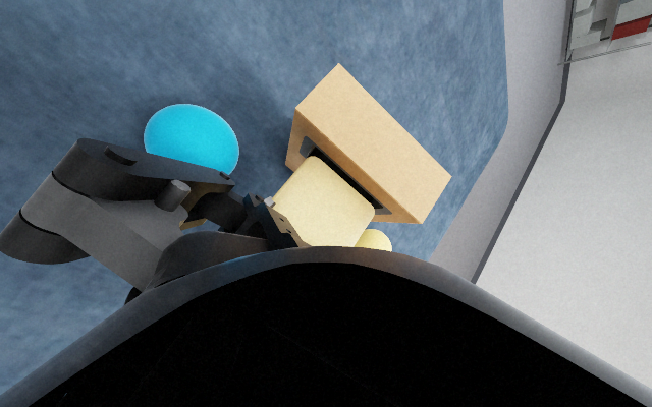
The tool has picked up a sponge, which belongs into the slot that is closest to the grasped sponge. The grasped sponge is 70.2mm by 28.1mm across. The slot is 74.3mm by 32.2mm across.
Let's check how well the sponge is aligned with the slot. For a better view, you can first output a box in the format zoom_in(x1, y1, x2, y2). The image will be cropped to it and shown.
zoom_in(260, 90, 420, 250)
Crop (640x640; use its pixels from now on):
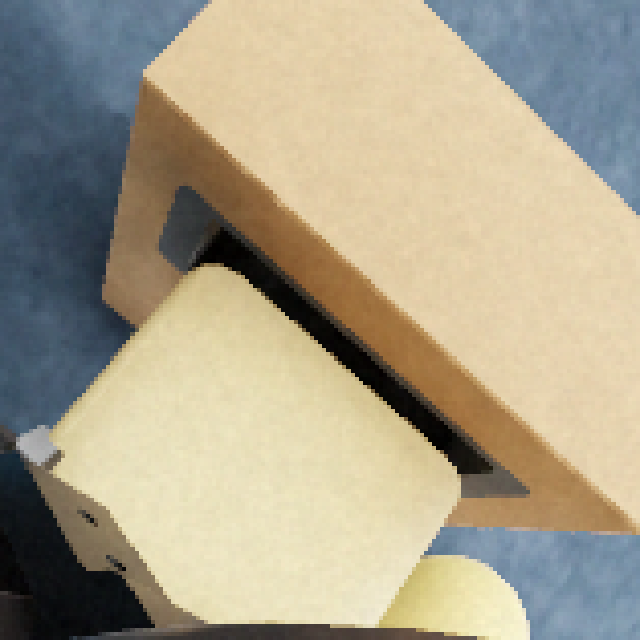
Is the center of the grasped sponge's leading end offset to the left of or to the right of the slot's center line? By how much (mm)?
Right, 0.5 mm
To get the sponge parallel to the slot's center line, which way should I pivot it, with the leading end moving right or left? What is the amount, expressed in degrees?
Right, 1.0°
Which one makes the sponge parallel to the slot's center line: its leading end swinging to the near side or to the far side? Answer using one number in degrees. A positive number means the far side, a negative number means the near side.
-1.6
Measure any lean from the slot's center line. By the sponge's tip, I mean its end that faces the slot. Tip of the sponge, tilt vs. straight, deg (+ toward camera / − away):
-1.6°
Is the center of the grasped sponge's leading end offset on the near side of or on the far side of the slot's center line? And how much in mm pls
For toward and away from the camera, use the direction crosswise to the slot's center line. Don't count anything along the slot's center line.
Unclear from this view: somewhere between 3.0 mm to the near side and 8.0 mm to the far side. I'd look again from closer, or from another side.
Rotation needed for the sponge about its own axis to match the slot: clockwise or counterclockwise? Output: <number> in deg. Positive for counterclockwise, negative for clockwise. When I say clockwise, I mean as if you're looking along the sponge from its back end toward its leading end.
+2.0
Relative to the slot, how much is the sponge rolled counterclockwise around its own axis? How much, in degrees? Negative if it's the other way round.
-2.0
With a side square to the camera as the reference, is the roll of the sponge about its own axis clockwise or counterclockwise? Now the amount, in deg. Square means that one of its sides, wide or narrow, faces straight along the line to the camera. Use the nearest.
Clockwise, 11.5°
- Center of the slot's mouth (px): (332, 364)
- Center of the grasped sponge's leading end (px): (324, 378)
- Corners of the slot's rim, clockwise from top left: (211, 216), (499, 471), (424, 478), (184, 269)
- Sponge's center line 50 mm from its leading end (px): (178, 570)
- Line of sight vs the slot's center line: 69.3°
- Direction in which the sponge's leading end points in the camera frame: [0.59, -0.77, 0.24]
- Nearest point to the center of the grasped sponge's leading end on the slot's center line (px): (322, 376)
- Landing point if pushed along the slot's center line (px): (333, 366)
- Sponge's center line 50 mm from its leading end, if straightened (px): (174, 567)
